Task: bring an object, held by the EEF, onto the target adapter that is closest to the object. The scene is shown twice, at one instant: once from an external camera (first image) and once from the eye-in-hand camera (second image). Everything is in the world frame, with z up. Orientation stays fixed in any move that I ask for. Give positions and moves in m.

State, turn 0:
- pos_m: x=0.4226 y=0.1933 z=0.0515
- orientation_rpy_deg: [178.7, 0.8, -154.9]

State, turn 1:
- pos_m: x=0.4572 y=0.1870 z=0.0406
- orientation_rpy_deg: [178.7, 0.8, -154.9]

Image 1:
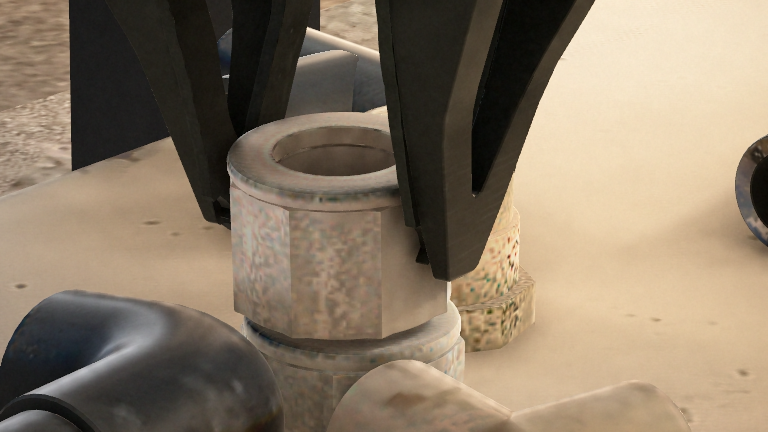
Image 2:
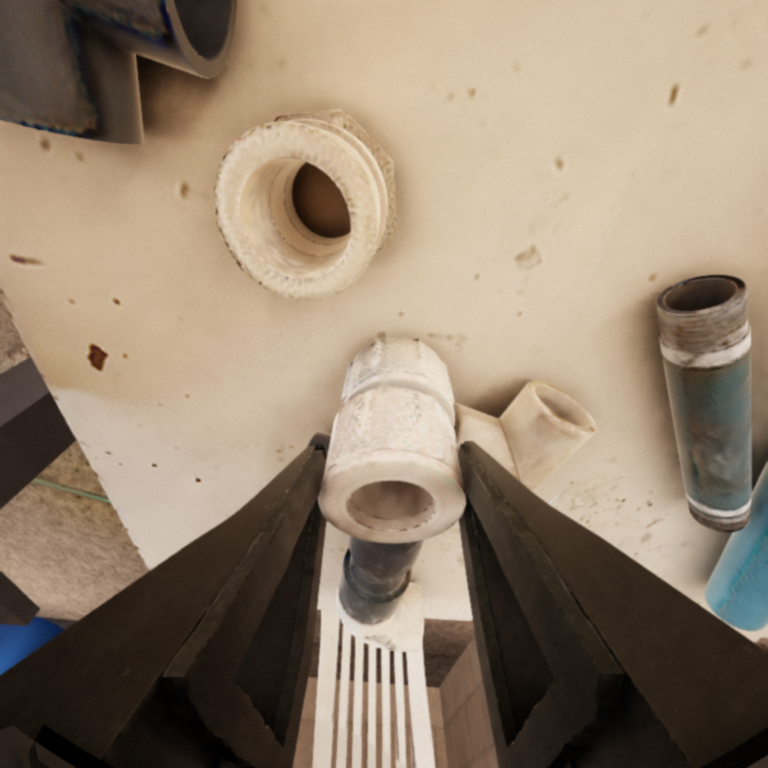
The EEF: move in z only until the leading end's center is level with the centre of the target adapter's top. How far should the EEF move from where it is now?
x=0.0000 y=0.0000 z=-0.0030
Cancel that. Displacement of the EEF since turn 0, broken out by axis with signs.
x=0.0346 y=-0.0063 z=-0.0109
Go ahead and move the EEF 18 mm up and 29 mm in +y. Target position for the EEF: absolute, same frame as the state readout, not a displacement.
x=0.4572 y=0.2160 z=0.0586
